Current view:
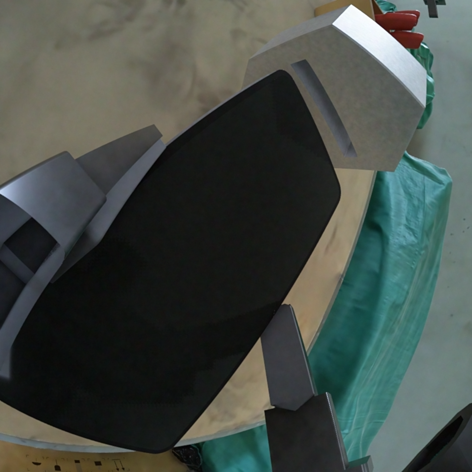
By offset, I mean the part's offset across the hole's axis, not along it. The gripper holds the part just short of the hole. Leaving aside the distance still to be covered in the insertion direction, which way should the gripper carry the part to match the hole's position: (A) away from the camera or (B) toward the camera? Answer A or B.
A
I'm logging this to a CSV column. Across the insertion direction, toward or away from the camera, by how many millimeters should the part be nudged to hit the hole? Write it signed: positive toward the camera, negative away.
-12.7
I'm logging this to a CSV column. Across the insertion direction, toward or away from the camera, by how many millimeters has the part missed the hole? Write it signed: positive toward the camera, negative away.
12.7
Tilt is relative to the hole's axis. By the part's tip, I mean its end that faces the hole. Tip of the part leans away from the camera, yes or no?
Yes
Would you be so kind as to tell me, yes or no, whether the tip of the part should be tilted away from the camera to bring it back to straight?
No
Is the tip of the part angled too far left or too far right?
Too far right
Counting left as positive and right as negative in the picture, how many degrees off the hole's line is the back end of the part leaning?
5°
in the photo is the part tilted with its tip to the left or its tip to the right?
right
